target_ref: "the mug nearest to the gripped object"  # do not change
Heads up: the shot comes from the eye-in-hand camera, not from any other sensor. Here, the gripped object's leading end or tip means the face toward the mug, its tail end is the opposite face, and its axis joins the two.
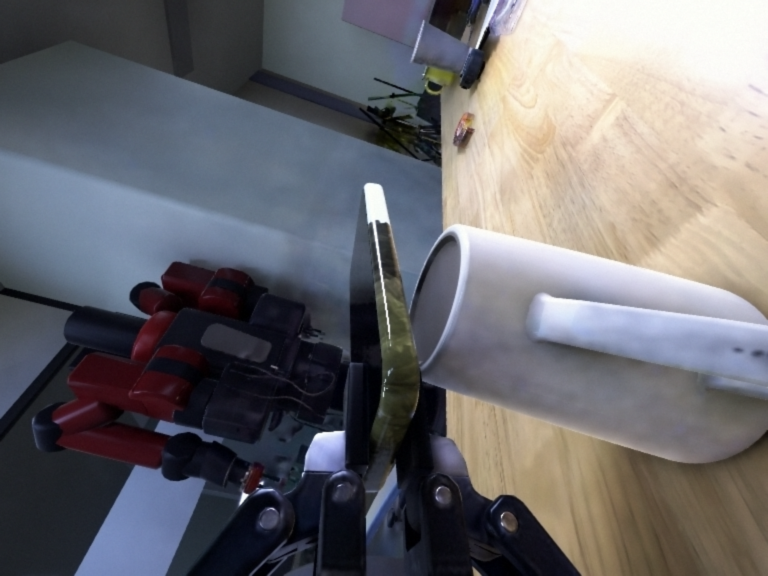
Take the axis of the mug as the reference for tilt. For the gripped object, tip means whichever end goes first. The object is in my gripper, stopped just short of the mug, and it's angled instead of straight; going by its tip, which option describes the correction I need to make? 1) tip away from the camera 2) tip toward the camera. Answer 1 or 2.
2
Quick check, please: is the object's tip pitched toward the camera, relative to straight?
No
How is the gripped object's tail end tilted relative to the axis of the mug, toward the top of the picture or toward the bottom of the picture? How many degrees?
Down, 11 degrees
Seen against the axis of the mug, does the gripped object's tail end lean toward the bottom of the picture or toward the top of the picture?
Down
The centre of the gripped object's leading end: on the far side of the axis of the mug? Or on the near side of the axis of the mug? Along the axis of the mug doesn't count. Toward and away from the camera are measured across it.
Far side
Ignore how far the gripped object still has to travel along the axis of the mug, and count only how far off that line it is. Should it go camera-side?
Yes.
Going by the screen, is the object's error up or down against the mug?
The error is down on the screen.
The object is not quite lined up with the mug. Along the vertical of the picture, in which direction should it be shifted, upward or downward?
Upward
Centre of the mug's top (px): (429, 299)
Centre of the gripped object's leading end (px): (383, 306)
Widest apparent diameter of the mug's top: 159 px
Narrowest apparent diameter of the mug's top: 45 px
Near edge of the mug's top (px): (456, 304)
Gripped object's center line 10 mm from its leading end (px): (363, 305)
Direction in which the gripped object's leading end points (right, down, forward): [0.98, 0.09, 0.18]
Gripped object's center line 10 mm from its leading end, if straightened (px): (364, 301)
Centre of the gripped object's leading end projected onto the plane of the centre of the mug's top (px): (411, 314)
